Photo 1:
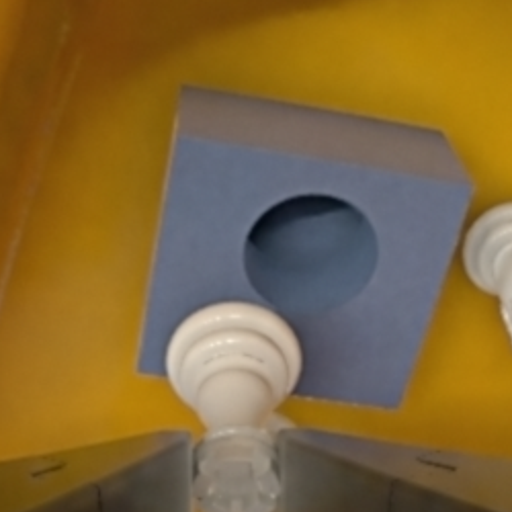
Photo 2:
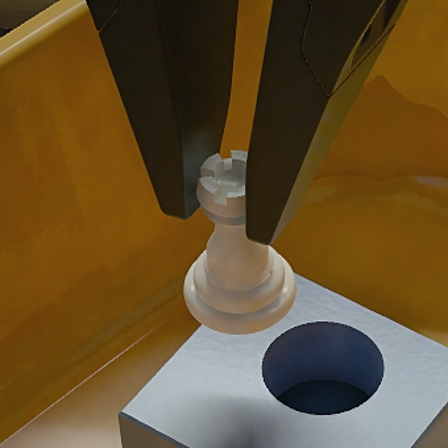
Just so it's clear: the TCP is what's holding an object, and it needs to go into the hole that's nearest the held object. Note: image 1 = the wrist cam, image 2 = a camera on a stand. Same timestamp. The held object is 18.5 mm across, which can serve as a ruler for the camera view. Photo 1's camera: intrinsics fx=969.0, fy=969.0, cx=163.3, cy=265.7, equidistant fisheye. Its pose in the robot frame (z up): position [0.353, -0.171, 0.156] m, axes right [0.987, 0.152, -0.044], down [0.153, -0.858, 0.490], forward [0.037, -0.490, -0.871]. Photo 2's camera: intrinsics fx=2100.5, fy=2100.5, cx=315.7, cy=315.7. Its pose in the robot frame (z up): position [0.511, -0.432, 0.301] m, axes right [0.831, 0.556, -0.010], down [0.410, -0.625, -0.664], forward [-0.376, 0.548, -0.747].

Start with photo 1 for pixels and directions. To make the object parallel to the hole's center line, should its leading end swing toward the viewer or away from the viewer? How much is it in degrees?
0°
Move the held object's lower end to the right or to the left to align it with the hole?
Right
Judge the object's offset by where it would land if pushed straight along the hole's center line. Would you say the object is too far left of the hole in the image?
Yes
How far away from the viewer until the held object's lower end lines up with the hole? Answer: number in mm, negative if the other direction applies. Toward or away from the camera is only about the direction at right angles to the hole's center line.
-4.1
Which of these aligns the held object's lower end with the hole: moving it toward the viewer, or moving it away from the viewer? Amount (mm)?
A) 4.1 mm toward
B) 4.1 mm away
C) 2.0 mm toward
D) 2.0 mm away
A
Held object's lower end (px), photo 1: (233, 355)
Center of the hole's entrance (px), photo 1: (311, 255)
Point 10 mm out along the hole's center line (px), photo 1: (317, 288)
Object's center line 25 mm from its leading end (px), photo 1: (235, 474)
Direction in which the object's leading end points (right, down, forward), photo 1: [0.05, -0.49, 0.87]
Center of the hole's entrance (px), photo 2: (322, 367)
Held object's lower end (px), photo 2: (240, 295)
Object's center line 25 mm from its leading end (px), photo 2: (233, 188)
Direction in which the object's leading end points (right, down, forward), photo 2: [0.02, 0.66, 0.75]
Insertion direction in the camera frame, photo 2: [0.01, 0.66, 0.75]
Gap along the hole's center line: 18.8 mm
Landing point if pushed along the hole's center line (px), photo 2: (244, 369)
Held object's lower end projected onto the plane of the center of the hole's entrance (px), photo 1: (231, 287)
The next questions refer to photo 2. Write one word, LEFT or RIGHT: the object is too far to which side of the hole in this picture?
LEFT
